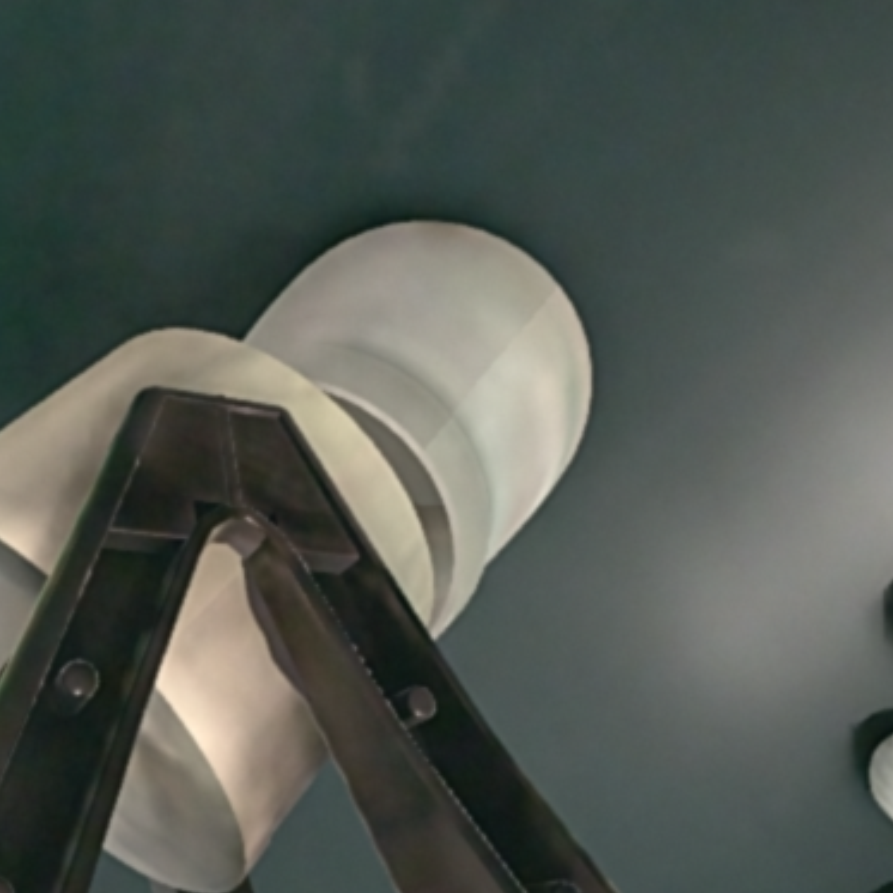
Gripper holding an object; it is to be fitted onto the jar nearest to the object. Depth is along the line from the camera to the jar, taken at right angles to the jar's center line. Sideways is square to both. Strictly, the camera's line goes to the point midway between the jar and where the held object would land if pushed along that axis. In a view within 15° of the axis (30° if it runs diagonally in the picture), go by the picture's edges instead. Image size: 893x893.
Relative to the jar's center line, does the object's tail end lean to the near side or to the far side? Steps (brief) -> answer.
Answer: If it were straight, the object would be seen about 33° from end-on
It's seen about 56° from end-on
Its tail end leans 56 - 33 = 23° to the far side, so its leading end points to the near side
So: far side
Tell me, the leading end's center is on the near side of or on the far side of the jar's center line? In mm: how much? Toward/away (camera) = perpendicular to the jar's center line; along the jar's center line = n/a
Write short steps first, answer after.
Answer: Leading end at x=243, y=516, jar at x=285, y=542
Gap along the axis ≈ 11.3 mm
Pushed straight on, it lands at x=275, y=483
Its miss has a component of 37.4 px to the near side
Scale that way ≈ 6.5 px/mm
Offset = 37.4 / 6.5 = 5.8 mm
So: 5.8 mm to the near side
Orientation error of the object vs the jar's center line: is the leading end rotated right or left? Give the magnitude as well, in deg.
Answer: 2° right
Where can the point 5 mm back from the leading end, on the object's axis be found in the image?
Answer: x=217, y=540
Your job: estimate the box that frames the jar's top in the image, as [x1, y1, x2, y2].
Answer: [134, 375, 462, 690]
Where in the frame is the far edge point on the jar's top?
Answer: x=194, y=638
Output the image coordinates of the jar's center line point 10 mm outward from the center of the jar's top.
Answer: x=258, y=574
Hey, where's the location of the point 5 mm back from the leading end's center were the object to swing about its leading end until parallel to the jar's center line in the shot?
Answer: x=227, y=532
